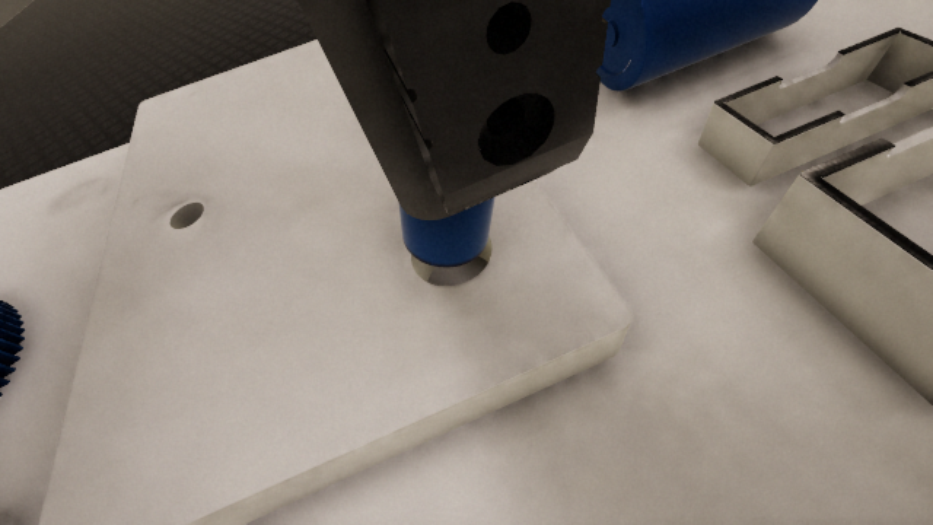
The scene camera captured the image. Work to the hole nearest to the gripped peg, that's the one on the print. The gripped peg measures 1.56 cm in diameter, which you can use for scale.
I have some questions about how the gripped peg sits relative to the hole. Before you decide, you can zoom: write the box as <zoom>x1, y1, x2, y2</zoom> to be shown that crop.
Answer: <zoom>370, 190, 600, 420</zoom>
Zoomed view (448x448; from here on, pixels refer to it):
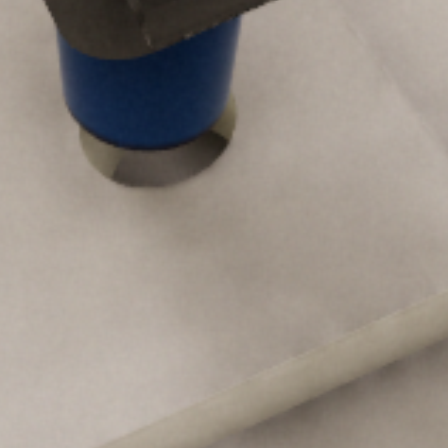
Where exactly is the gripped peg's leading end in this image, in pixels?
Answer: [146, 86]
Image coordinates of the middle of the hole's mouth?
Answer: [156, 118]
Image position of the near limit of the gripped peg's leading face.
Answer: [167, 153]
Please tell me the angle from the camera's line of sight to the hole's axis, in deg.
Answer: 38°
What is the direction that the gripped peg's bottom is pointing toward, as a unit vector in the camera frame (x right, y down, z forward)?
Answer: [-0.06, 0.59, 0.80]
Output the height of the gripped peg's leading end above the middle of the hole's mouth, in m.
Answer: 0.0111 m
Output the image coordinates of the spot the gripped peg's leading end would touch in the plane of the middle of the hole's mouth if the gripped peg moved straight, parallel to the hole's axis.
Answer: [167, 152]
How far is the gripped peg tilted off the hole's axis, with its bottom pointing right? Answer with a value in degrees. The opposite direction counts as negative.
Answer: -13
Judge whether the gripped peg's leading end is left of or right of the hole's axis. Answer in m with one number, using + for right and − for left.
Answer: 0.0000
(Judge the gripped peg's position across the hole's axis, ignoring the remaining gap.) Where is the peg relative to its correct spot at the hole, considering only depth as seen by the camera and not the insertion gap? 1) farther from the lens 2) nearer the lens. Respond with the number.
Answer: 2
